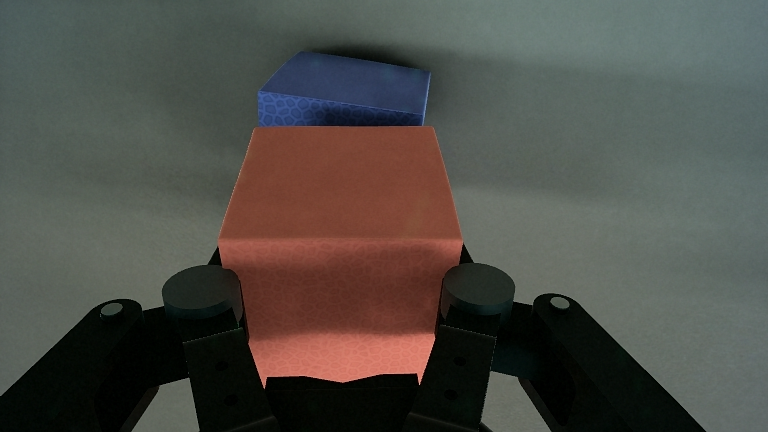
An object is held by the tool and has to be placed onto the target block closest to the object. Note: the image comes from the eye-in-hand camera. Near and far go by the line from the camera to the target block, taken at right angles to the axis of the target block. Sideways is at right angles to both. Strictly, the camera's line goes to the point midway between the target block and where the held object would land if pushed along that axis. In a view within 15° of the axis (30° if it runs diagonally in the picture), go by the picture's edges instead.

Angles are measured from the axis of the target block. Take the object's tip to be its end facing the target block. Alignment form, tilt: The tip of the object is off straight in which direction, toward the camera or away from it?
The tip is off straight by 2° toward the camera.
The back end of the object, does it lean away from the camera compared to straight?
Yes
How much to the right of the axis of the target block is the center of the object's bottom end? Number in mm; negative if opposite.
6.0
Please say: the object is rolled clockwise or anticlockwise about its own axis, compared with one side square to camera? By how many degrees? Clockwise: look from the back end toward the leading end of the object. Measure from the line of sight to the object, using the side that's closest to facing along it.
0°
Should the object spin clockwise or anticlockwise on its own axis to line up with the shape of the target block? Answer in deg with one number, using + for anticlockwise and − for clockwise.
-3
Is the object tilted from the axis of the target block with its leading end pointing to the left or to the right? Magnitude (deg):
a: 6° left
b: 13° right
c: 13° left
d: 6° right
c
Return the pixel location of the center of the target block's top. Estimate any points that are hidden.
(334, 178)
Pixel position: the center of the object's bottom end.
(343, 198)
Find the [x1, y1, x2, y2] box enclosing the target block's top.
[256, 89, 424, 255]
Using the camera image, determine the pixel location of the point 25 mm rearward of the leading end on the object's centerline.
(343, 242)
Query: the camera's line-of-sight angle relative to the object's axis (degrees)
35
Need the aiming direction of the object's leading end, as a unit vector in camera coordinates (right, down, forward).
[-0.06, -0.61, 0.79]
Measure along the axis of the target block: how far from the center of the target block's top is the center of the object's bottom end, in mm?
9.7 mm
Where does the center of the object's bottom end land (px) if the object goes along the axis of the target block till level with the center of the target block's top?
(348, 186)
